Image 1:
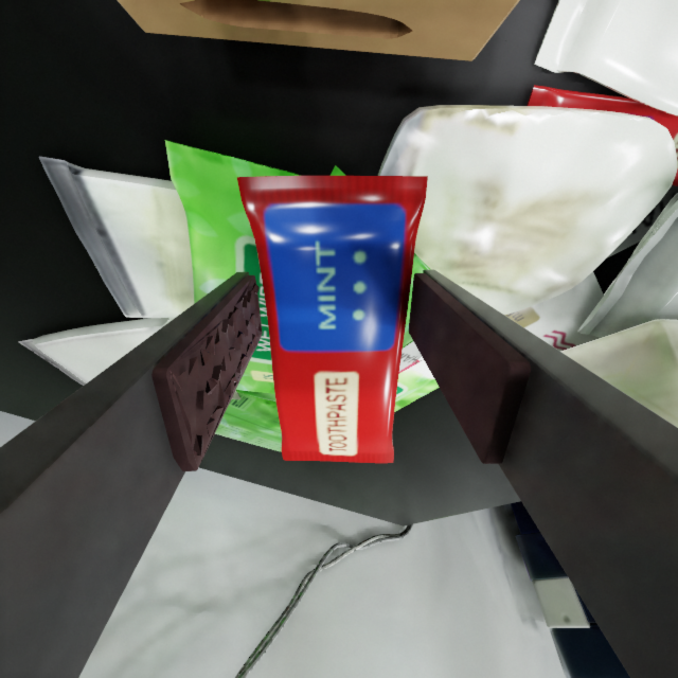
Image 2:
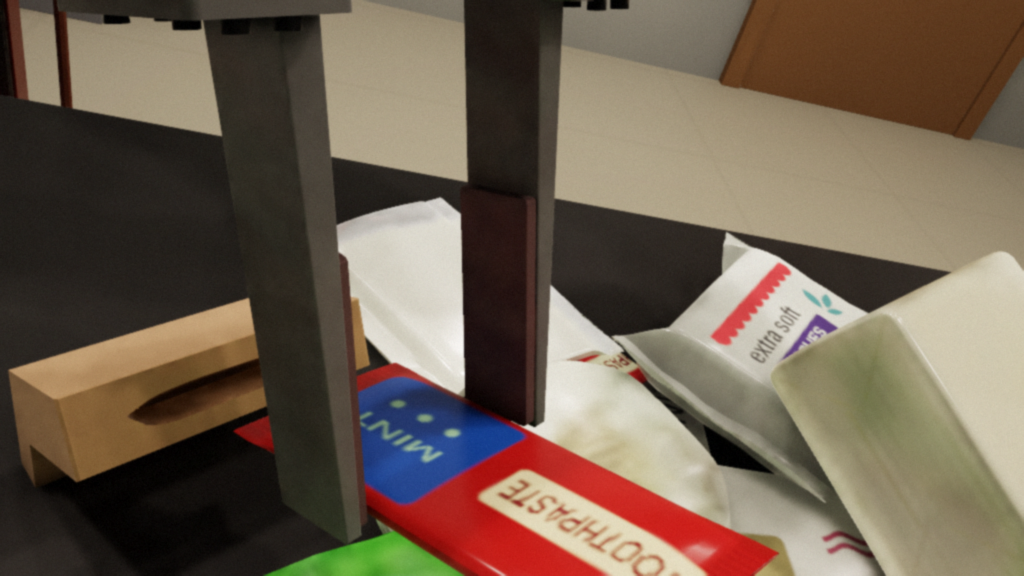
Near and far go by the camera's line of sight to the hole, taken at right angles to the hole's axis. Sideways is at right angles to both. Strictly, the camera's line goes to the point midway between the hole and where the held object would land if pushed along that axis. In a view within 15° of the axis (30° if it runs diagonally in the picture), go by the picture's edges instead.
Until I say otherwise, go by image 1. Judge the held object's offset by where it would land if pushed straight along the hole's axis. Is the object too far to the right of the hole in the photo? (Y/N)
Y
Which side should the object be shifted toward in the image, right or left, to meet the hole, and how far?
Left, 9.0 mm
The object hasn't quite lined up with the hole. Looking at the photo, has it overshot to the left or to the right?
It has overshot to the right.
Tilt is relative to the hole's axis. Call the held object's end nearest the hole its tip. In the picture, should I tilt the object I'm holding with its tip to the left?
No
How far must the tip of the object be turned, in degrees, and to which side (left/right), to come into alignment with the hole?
5 degrees, right
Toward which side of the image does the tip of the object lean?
Left
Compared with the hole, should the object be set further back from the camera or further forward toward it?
Further back
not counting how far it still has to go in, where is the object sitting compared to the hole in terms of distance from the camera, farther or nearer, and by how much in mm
nearer, 1.1 mm
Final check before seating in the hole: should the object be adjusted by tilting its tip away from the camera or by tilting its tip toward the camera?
It should be adjusted by tilting its tip 11° away from the camera.
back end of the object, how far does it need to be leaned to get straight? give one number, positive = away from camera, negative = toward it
-11°
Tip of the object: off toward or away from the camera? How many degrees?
Toward, 11°
